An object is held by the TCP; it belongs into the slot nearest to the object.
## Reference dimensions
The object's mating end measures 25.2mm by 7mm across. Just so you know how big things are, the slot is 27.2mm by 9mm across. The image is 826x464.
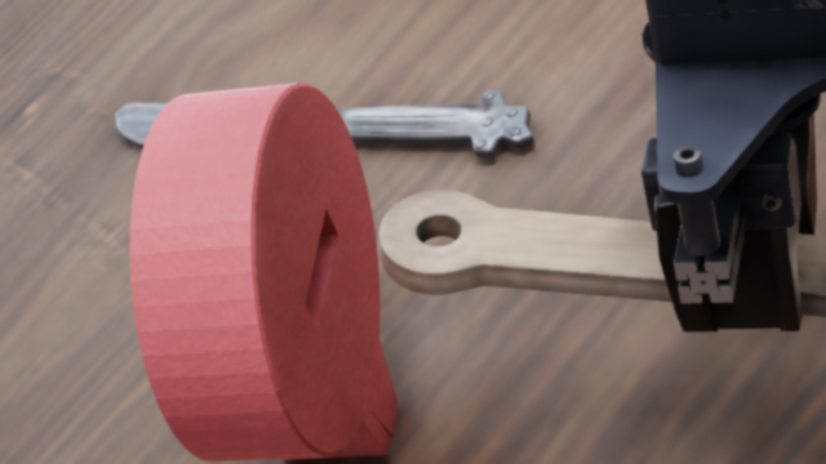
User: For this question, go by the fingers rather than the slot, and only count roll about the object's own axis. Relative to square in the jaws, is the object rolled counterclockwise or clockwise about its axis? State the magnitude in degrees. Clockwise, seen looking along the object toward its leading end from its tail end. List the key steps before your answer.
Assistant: Across its leading end, its midline runs from [375, 256] to [386, 216]
Square in the fingers, that would run from [374, 254] to [386, 218]
So it's rolled about 5° counterclockwise
Answer: counterclockwise, 5°
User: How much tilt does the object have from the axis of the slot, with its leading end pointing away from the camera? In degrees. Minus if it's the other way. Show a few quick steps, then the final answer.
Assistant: If it were straight, the object would be seen about 72° from end-on
It's seen about 78° from end-on
Its tail end leans 78 - 72 = 6° away from the camera, so its leading end points toward the camera
Answer: -6
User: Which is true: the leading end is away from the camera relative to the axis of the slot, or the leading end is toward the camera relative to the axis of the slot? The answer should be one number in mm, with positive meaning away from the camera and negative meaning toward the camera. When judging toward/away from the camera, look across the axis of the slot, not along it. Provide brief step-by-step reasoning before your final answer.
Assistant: Leading end at [381, 236], slot at [322, 268]
Gap along the axis ≈ 14.6 mm
Pushed straight in, it lands at [316, 241]
Its miss has a component of 4.0 px toward the camera
Scale that way ≈ 1.55 px/mm
Offset = 4.0 / 1.55 = 2.6 mm
Answer: -2.6
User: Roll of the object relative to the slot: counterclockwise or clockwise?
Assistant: clockwise
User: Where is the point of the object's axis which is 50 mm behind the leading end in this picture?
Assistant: [615, 257]
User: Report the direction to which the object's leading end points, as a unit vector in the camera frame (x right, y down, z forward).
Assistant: [-0.98, -0.09, 0.19]
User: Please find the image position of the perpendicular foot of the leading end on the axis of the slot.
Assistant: [386, 263]
